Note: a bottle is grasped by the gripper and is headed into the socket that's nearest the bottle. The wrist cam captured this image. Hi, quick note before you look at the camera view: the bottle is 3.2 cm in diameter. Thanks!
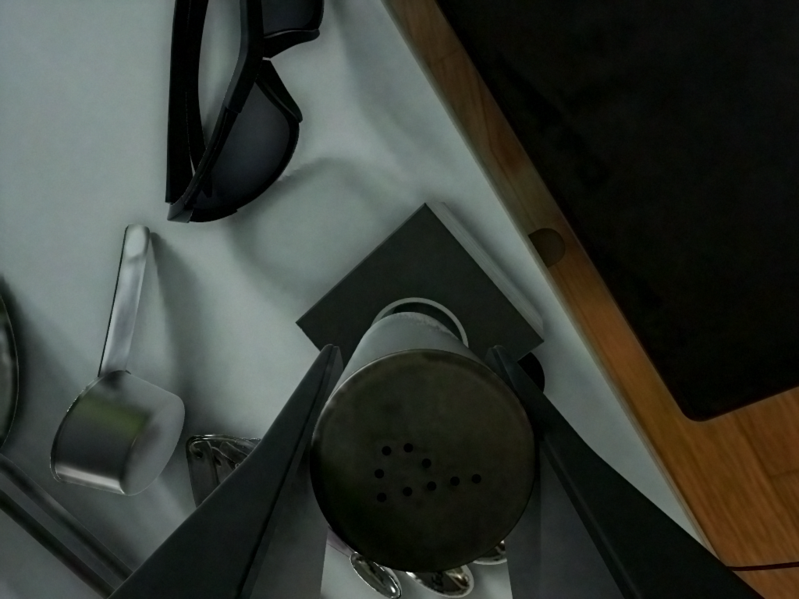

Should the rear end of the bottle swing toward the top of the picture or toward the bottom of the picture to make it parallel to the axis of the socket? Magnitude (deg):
9° down
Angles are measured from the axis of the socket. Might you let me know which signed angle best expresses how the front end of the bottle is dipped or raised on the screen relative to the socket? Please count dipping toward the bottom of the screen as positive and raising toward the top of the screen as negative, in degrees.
+9°
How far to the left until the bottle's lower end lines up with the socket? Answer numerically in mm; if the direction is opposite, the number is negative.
3.0
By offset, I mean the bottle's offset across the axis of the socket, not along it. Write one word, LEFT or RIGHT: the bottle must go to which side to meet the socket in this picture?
LEFT
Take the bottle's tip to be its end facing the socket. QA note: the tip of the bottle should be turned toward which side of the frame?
Right
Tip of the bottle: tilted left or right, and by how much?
Left by 15°
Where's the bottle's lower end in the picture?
[408, 365]
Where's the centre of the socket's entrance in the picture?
[416, 348]
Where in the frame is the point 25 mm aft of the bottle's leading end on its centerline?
[411, 383]
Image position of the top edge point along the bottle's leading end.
[408, 311]
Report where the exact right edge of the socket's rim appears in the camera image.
[464, 351]
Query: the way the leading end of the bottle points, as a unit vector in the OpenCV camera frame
[-0.01, -0.04, 1.00]
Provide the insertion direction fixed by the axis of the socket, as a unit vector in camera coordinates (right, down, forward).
[0.25, -0.19, 0.95]
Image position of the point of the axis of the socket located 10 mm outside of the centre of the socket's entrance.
[410, 356]
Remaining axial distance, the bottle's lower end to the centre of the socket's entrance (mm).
25.2 mm
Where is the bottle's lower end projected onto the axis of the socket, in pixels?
[398, 372]
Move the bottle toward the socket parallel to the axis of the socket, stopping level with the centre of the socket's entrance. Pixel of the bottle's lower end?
[425, 342]
